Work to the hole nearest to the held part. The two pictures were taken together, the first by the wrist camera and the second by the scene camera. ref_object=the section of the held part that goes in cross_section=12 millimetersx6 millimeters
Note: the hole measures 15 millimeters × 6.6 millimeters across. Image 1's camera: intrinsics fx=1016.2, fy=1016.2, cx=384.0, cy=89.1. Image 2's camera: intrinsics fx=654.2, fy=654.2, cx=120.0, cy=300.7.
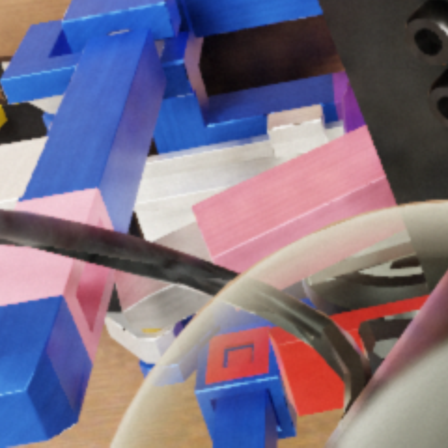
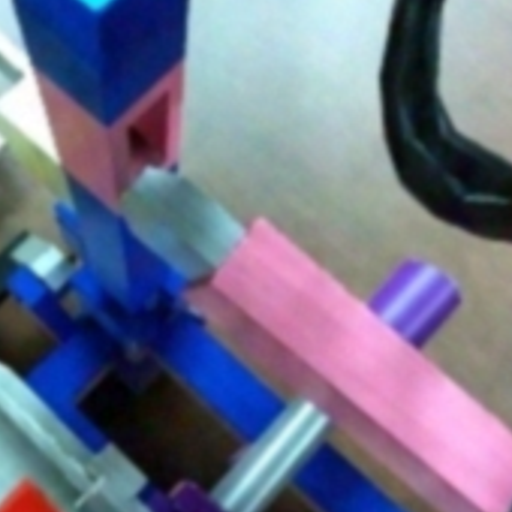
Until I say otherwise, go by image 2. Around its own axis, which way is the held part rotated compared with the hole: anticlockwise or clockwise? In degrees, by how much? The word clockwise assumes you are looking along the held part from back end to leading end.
Anticlockwise, 1°

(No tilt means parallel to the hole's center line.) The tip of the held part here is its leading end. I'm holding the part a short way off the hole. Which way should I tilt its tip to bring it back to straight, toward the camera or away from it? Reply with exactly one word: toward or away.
away

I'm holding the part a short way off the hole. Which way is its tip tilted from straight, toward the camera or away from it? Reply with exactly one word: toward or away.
toward

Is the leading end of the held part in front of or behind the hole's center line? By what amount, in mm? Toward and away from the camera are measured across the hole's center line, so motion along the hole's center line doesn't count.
In front, 2.0 mm

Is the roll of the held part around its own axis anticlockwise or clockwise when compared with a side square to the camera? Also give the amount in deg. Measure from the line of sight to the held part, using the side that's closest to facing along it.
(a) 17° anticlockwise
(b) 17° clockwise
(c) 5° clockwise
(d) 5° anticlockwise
b
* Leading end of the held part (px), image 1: (122, 301)
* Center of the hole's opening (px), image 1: (94, 272)
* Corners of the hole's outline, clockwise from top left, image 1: (97, 217), (111, 254), (91, 333), (75, 293)
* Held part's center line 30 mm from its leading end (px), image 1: (321, 206)
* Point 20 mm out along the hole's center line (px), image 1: (241, 245)
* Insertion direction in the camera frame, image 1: [-0.98, 0.18, 0.02]
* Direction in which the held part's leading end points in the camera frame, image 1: [-0.89, 0.41, -0.19]
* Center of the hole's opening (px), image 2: (148, 145)
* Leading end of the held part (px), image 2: (130, 185)
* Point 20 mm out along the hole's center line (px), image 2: (274, 252)
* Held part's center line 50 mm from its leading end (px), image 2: (435, 442)
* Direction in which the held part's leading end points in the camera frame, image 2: [-0.77, -0.63, -0.09]
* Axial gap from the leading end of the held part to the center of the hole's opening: 2.2 mm
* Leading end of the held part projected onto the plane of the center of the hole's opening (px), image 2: (117, 173)
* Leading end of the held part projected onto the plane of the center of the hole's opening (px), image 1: (106, 303)

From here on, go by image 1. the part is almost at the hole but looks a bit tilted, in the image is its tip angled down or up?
its tip is angled down.
